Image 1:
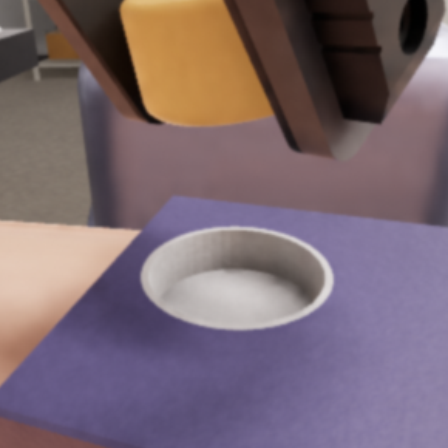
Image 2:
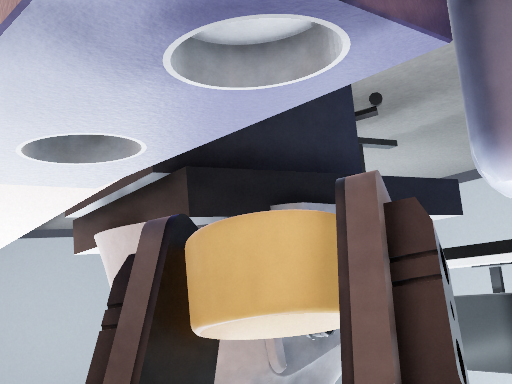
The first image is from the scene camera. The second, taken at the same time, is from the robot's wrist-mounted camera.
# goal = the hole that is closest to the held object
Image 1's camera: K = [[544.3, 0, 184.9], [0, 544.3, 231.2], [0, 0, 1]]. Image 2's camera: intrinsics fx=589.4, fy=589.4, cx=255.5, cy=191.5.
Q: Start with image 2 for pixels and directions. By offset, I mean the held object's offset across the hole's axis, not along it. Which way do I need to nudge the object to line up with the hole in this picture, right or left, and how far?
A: Right, 0.6 mm
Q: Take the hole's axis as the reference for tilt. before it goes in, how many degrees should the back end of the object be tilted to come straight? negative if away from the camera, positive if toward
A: -11.3°
